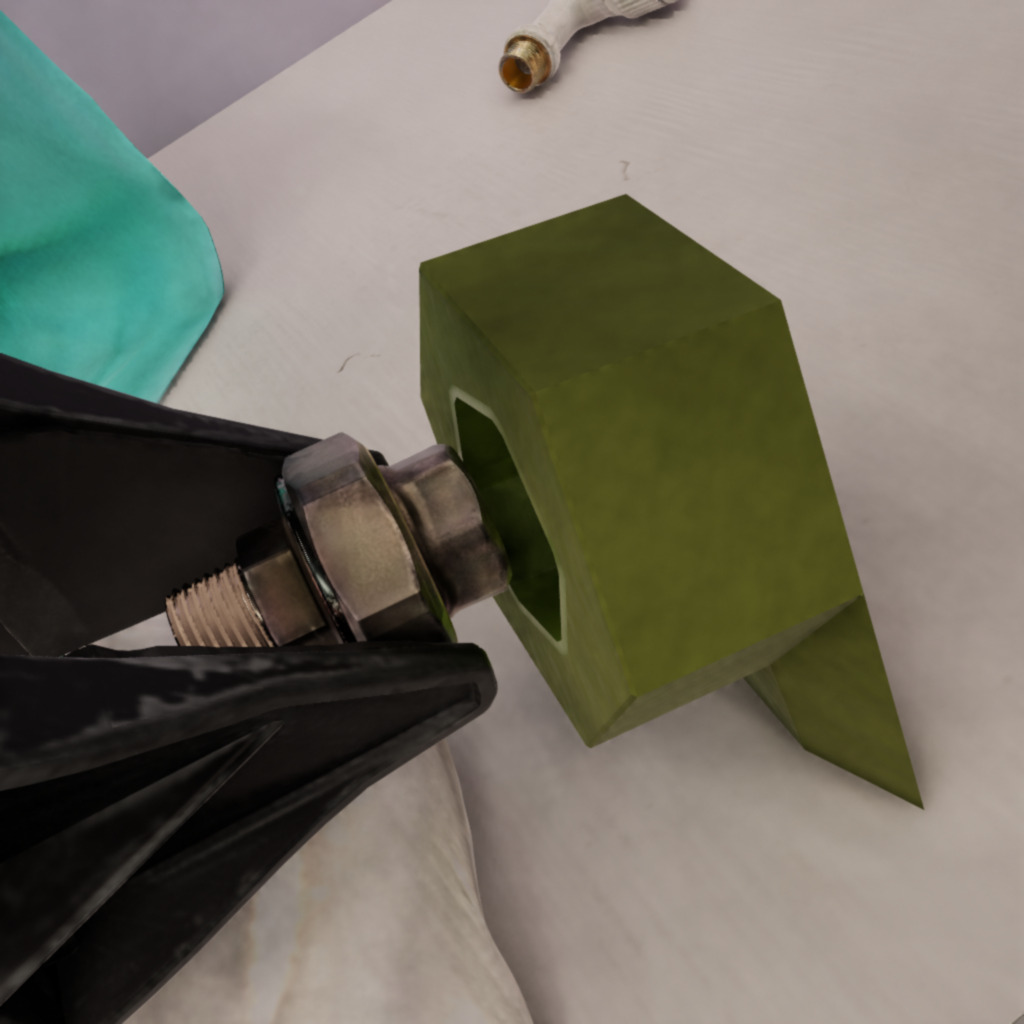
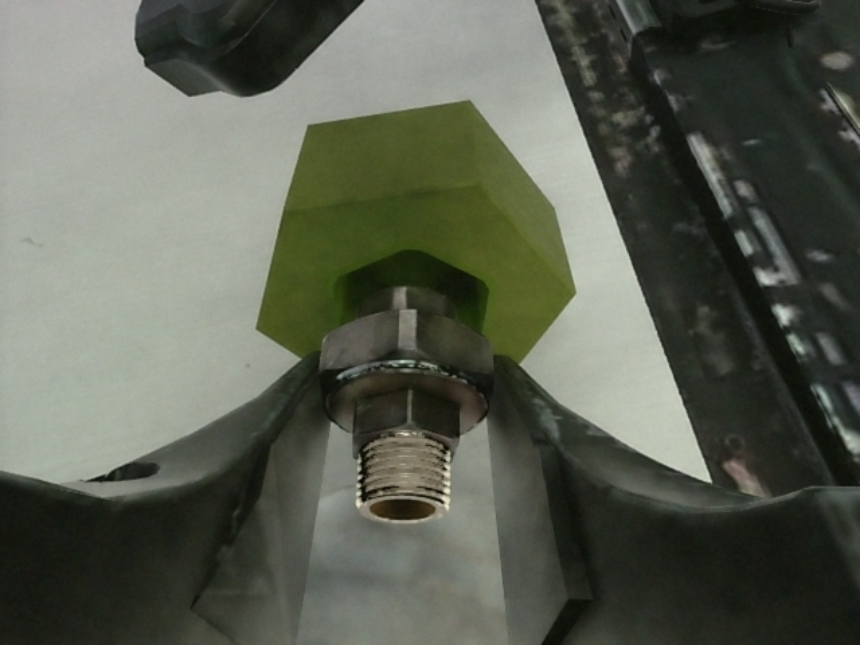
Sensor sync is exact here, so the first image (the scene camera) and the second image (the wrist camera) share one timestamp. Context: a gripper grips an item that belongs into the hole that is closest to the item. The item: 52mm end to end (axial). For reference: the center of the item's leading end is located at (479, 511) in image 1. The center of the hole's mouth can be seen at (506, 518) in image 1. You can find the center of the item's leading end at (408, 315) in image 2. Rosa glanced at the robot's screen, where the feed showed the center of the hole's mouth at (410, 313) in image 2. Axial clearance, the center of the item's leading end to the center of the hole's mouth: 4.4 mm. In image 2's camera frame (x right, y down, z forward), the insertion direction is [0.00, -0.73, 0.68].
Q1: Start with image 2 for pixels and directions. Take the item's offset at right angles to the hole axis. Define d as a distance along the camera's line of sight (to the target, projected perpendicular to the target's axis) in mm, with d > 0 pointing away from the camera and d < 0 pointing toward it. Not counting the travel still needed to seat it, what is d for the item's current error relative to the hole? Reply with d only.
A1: -4.0

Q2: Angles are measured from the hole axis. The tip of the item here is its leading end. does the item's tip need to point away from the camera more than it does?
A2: yes

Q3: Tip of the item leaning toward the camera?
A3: Yes

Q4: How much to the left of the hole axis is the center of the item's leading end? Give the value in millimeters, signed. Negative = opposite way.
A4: +0.5
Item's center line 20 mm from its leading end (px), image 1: (371, 563)
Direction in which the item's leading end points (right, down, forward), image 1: [0.89, -0.43, 0.13]
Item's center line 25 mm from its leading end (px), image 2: (406, 398)
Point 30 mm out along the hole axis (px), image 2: (408, 404)
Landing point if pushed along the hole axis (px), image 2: (409, 303)
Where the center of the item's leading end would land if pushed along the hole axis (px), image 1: (503, 502)

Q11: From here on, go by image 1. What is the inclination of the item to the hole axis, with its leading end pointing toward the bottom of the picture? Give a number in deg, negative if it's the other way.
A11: -4

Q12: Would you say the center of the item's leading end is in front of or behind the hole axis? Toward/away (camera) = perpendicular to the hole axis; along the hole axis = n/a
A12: In front

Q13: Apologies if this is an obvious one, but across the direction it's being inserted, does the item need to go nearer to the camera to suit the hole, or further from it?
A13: further
